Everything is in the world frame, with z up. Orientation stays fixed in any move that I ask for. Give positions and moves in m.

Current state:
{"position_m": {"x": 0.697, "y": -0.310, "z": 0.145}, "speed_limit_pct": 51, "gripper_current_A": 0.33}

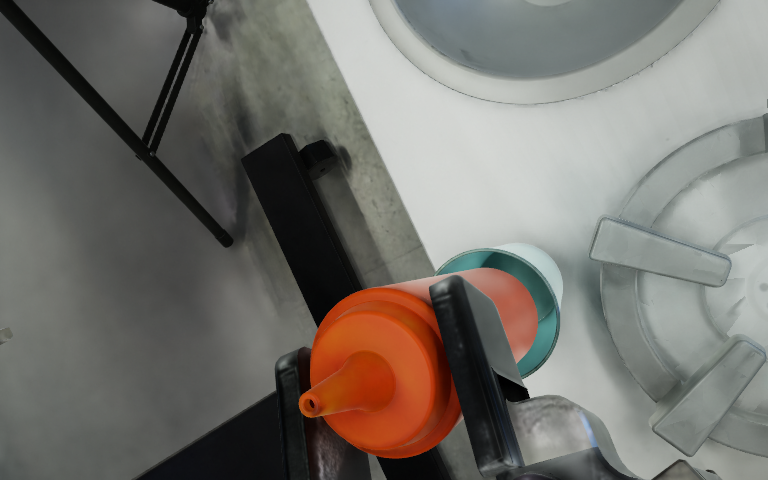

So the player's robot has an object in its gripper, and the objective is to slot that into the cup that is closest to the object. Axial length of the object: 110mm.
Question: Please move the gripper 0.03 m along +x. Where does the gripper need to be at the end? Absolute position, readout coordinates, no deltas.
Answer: {"x": 0.727, "y": -0.310, "z": 0.145}
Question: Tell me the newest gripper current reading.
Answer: 0.33 A
